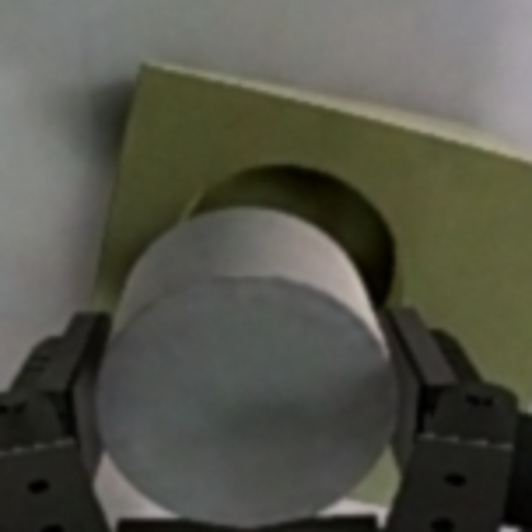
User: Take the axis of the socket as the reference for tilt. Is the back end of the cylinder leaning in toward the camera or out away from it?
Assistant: away

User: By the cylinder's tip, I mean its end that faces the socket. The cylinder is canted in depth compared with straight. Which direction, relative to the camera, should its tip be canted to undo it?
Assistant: Away from the camera

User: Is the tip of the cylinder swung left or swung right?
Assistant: It's swung left.

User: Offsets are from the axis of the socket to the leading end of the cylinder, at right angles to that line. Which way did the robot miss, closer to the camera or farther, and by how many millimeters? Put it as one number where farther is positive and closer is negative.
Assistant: +9 mm

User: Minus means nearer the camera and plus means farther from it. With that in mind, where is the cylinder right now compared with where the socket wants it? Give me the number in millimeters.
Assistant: +9 mm

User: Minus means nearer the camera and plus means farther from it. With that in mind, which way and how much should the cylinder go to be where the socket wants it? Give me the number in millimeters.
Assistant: -9 mm

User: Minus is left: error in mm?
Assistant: -6 mm
